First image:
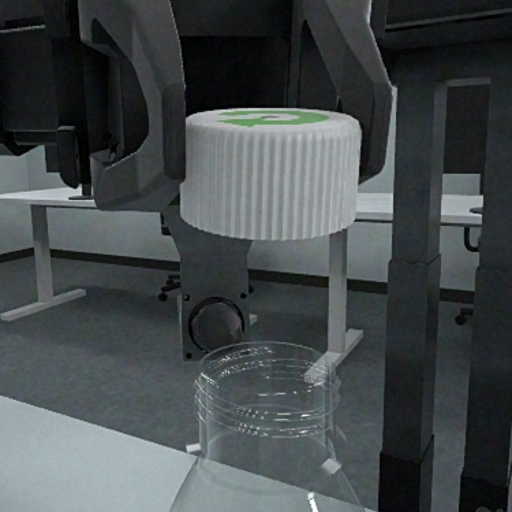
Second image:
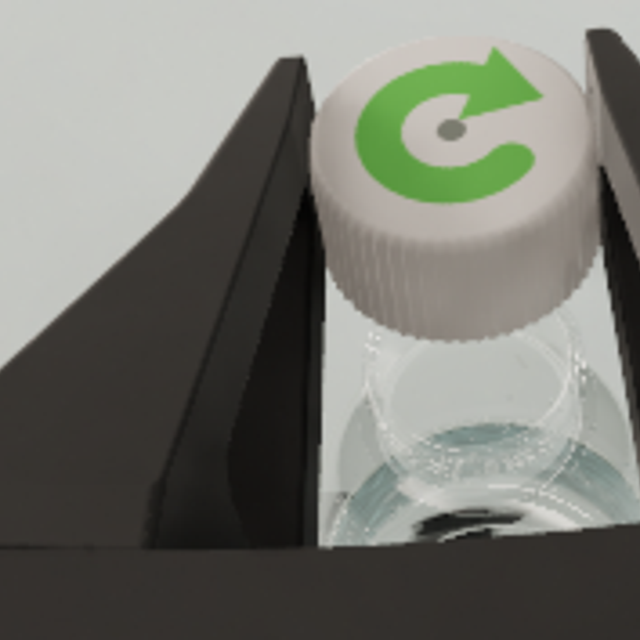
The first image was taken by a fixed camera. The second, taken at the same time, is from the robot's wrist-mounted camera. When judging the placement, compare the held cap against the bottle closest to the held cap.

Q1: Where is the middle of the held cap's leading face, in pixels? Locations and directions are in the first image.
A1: (266, 211)

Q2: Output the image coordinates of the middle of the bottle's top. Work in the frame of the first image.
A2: (265, 364)

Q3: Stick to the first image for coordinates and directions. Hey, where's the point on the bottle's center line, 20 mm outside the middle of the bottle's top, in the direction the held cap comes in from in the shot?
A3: (265, 265)

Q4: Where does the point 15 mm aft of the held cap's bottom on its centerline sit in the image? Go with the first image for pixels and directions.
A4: (269, 128)

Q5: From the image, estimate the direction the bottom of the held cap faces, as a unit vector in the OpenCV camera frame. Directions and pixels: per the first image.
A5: [0.01, 0.94, 0.34]

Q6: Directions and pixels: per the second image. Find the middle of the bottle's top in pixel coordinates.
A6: (472, 358)

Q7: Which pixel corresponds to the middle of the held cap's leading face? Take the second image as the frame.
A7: (461, 229)

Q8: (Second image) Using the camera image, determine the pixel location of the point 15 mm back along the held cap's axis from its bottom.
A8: (453, 142)

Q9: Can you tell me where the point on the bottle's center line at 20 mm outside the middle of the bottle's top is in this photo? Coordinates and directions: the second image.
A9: (465, 290)

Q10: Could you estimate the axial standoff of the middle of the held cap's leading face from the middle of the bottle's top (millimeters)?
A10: 31 mm

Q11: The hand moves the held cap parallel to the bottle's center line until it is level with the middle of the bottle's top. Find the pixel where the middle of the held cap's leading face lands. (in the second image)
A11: (472, 339)

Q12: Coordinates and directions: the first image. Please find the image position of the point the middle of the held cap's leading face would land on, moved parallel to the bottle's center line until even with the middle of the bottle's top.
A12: (267, 369)

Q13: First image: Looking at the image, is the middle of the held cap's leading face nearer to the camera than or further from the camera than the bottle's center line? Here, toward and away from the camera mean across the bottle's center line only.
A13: nearer

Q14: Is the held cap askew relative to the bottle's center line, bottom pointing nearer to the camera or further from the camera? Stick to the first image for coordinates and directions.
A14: further

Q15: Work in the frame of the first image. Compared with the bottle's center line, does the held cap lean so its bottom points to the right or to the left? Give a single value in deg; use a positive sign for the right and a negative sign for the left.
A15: -2.0

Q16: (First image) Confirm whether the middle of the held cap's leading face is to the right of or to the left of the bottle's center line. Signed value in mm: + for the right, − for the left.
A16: 0
